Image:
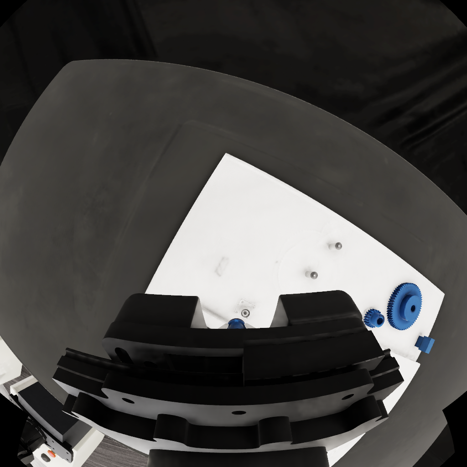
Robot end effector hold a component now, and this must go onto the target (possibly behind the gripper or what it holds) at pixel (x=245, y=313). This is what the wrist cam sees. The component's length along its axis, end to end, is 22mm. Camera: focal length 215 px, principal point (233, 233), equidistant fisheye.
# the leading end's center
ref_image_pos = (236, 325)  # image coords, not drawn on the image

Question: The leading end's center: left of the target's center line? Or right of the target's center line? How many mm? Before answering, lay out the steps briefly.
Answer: Leading end at (236, 325), target at (245, 313)
Gap along the axis ≈ 36.8 mm
Pushed straight on, it lands at (236, 314)
Its miss has a component of 9.3 px left
Scale that way ≈ 1.05 px/mm
Offset = 9.3 / 1.05 = 8.9 mm
Answer: Left, 8.9 mm
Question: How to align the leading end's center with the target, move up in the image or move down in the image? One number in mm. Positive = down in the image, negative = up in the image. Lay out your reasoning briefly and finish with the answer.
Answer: Leading end at (236, 325), target at (245, 313)
Gap along the axis ≈ 36.8 mm
Pushed straight on, it lands at (236, 314)
Its miss has a component of 0.5 px down in the image
Scale that way ≈ 0.99 px/mm
Offset = 0.5 / 0.99 = 0.5 mm
Answer: -0.5
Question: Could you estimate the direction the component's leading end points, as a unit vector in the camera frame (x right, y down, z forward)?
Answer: [0.00, -0.13, 0.99]
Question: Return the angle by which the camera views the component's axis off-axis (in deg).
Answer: 32°
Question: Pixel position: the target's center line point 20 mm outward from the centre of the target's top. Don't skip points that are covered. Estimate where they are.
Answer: (246, 319)
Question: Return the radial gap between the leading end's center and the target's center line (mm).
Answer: 8.9 mm
